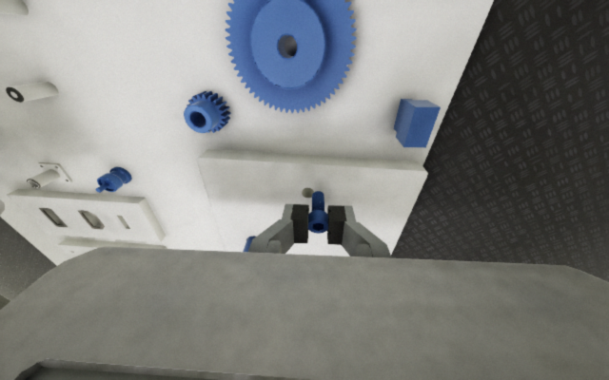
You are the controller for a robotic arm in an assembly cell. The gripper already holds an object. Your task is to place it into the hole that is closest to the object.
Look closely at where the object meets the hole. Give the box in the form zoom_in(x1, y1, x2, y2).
zoom_in(270, 150, 370, 250)
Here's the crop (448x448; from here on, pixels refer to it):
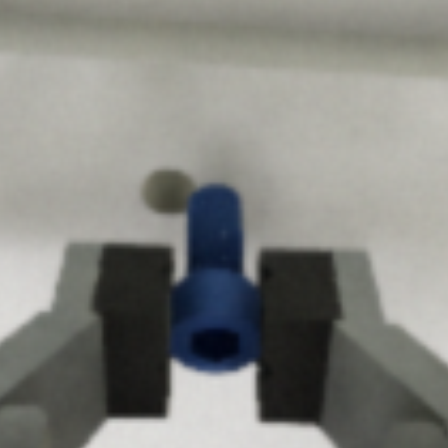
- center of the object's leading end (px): (214, 201)
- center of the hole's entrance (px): (168, 192)
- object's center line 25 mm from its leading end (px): (214, 328)
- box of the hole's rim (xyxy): [141, 169, 196, 214]
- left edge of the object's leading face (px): (187, 200)
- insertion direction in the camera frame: [0.06, -0.59, 0.81]
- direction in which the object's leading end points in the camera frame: [0.05, -0.65, 0.76]
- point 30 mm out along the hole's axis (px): (157, 328)
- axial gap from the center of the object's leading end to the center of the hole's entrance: 0.48 cm
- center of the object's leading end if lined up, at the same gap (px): (167, 211)
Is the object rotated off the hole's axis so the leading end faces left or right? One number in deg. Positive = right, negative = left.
-1
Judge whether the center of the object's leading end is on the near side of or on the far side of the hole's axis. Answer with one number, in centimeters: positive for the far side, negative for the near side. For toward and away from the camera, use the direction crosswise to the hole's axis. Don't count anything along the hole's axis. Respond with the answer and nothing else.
-0.23
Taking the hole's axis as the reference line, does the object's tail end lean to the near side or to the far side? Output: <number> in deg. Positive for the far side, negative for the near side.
5
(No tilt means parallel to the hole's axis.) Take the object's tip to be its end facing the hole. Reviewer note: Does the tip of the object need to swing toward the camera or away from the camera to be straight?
The tip needs to swing 5° away from the camera.
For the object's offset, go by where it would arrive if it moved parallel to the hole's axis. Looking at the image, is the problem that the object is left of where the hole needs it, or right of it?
It's right of it.
